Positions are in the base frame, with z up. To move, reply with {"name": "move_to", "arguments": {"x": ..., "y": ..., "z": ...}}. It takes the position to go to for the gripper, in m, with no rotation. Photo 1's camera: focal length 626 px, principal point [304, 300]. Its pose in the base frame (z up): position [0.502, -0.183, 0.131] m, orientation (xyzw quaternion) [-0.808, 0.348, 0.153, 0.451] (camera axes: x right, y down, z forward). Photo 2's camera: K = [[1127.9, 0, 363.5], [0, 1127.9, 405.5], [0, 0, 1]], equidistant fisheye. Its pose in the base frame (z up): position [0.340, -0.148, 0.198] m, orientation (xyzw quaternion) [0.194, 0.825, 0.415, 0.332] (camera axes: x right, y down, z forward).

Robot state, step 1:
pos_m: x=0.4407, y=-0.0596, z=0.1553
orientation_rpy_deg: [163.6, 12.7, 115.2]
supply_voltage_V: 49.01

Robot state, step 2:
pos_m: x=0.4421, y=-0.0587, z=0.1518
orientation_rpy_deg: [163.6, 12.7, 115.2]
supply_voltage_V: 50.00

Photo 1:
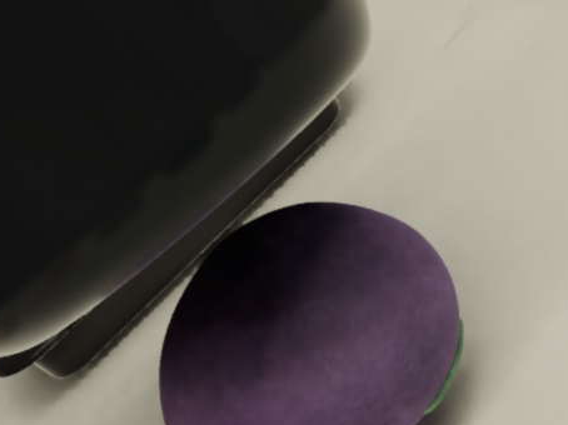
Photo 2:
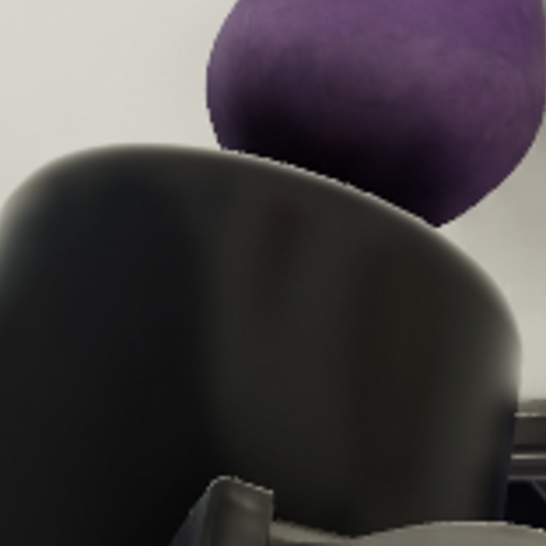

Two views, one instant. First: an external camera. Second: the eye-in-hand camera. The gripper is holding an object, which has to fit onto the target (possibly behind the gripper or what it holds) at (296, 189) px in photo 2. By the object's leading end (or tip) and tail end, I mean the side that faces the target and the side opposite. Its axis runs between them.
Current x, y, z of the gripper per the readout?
x=0.4421, y=-0.0587, z=0.1518
